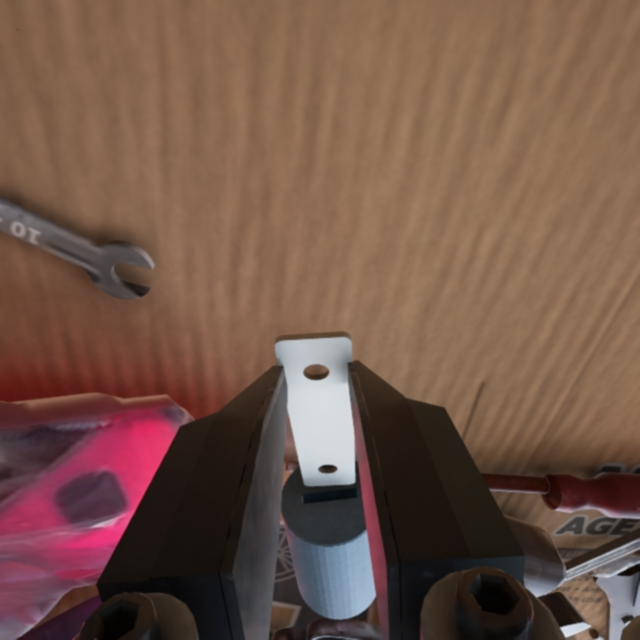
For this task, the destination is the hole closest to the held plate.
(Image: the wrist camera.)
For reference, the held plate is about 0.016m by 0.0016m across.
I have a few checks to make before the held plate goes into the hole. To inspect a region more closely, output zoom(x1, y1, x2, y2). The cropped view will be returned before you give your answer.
zoom(180, 300, 390, 510)
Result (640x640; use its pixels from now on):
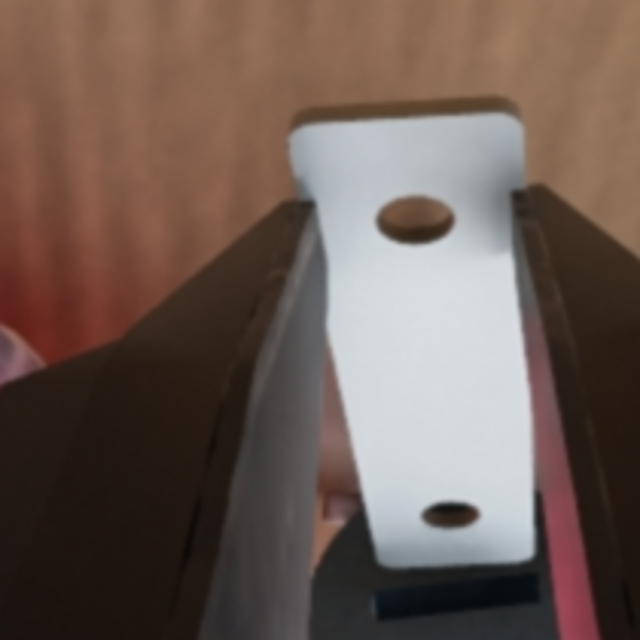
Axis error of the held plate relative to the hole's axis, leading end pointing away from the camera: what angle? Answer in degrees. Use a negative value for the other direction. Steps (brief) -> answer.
Leading end at [456, 557]
50 mm back along its center line: [421, 269]
If it were straight, that would be at [415, 184]
The difference has a component of 76.9 px towards the camera
At about 8.42 px/mm, that's 76.9 / 8.42 = 9.1 mm
Its tail end leans asin(9.1 / 50) = 10° that way, so its leading end points away from the camera
Answer: +10
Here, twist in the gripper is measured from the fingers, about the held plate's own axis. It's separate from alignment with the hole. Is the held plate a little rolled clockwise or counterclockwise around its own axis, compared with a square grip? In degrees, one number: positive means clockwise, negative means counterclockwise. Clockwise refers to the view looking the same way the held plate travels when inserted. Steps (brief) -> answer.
Across its leading end, its midline runs from [379, 561] to [533, 553]
Square in the fingers, that would run from [379, 562] to [532, 551]
So it's rolled about 1° clockwise
Answer: +1
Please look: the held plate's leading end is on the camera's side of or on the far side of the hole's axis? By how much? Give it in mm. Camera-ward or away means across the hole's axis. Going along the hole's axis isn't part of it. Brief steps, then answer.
Leading end at [456, 557], hole at [456, 596]
Gap along the axis ≈ 7.9 mm
Pushed straight in, it lands at [461, 602]
Its miss has a component of 6.1 px towards the camera
Scale that way ≈ 8.44 px/mm
Offset = 6.1 / 8.44 = 0.7 mm
Answer: 0.7 mm to the camera's side
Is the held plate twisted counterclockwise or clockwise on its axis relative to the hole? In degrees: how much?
4° clockwise
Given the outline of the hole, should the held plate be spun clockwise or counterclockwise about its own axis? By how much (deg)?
4° counterclockwise
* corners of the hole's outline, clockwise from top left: [372, 591], [537, 572], [542, 602], [373, 621]
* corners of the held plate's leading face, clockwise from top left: [379, 553], [532, 546], [533, 561], [379, 568]
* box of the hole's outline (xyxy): [372, 572, 542, 621]
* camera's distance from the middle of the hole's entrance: 15.3 cm
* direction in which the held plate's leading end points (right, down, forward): [0.07, 0.70, 0.71]
